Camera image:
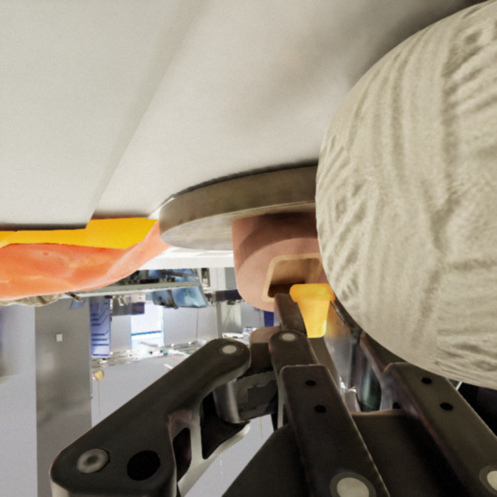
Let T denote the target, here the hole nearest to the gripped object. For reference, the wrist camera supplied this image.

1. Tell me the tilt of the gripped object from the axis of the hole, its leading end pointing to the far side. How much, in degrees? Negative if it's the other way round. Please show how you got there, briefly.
Leading end at [306, 302]
10 mm back along its center line: [310, 317]
If it were straight, that would be at [311, 321]
The difference has a component of 4.0 px to the near side
At about 1.41 px/mm, that's 4.0 / 1.41 = 2.8 mm
Its rear end leans asin(2.8 / 10) = 16° that way, so its leading end points to the far side
Answer: 16
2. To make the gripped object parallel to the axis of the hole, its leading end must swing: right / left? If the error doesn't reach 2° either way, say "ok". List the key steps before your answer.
Leading end at [306, 302]
10 mm back along its center line: [310, 317]
If it were straight, that would be at [311, 321]
The difference has a component of 0.2 px left
At about 2.52 px/mm, that's 0.2 / 2.52 = 0.1 mm
Its rear end leans asin(0.1 / 10) = 1° that way, so its leading end points right
Answer: ok
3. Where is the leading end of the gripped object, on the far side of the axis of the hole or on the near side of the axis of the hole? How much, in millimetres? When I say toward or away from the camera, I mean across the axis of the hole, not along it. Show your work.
Leading end at [306, 302], hole at [292, 278]
Gap along the axis ≈ 8.0 mm
Pushed straight in, it lands at [302, 287]
Its miss has a component of 10.9 px to the far side
Scale that way ≈ 1.47 px/mm
Offset = 10.9 / 1.47 = 7.4 mm
Answer: Far side, 7.4 mm
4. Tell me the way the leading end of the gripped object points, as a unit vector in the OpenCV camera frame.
[-0.04, -0.48, 0.88]
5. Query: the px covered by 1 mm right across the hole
2.4
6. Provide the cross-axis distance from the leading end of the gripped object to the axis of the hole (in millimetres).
7.9 mm
